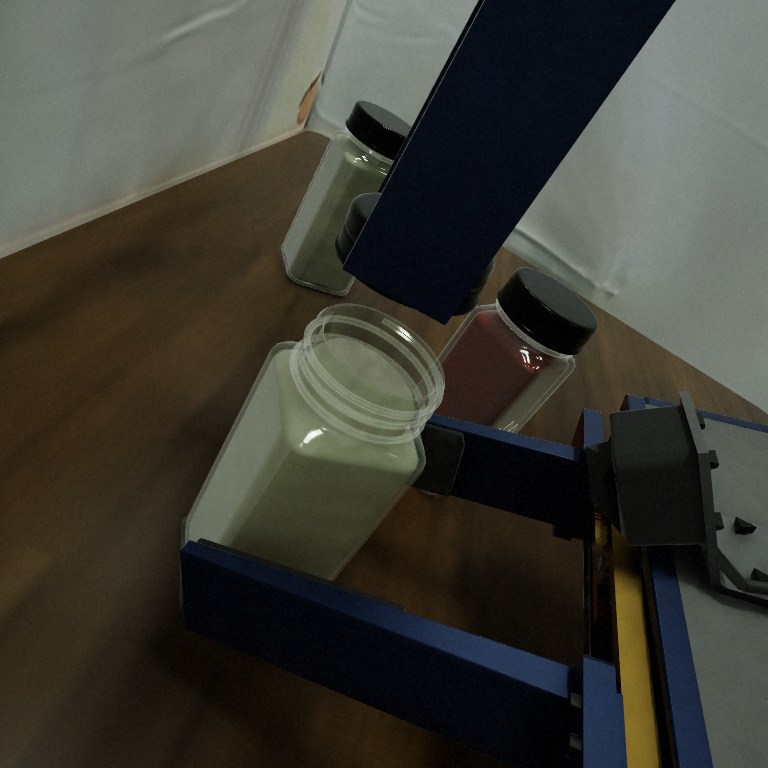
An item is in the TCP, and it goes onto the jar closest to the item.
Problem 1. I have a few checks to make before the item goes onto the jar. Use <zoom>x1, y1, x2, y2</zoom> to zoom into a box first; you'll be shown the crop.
<zoom>210, 130, 530, 450</zoom>
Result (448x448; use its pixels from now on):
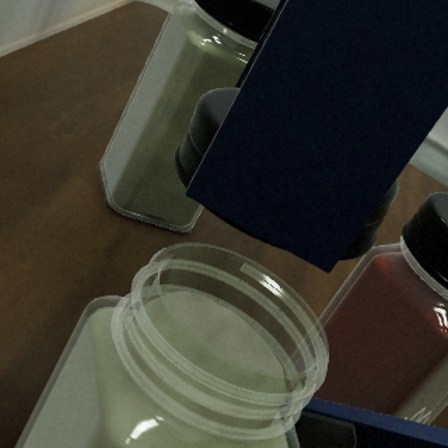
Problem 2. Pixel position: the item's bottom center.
(275, 198)
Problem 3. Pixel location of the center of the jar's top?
(243, 306)
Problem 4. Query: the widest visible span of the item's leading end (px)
218
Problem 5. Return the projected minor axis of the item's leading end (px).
84
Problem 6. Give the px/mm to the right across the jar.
5.8
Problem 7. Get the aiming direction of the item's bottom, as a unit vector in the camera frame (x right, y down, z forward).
[-0.37, 0.76, 0.54]
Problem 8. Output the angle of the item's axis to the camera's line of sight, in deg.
68
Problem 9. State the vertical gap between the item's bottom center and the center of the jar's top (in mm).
10.5
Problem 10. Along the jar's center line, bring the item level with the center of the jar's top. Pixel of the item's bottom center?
(249, 240)
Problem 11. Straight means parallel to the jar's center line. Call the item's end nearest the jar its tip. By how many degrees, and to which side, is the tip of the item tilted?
7° to the right
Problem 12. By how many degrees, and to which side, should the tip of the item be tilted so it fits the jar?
7° to the left
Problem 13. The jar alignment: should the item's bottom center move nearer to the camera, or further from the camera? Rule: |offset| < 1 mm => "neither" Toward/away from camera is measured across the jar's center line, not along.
nearer
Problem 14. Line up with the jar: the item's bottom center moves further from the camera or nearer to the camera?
nearer
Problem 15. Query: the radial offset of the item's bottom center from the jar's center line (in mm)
24.1
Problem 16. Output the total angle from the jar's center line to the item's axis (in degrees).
7
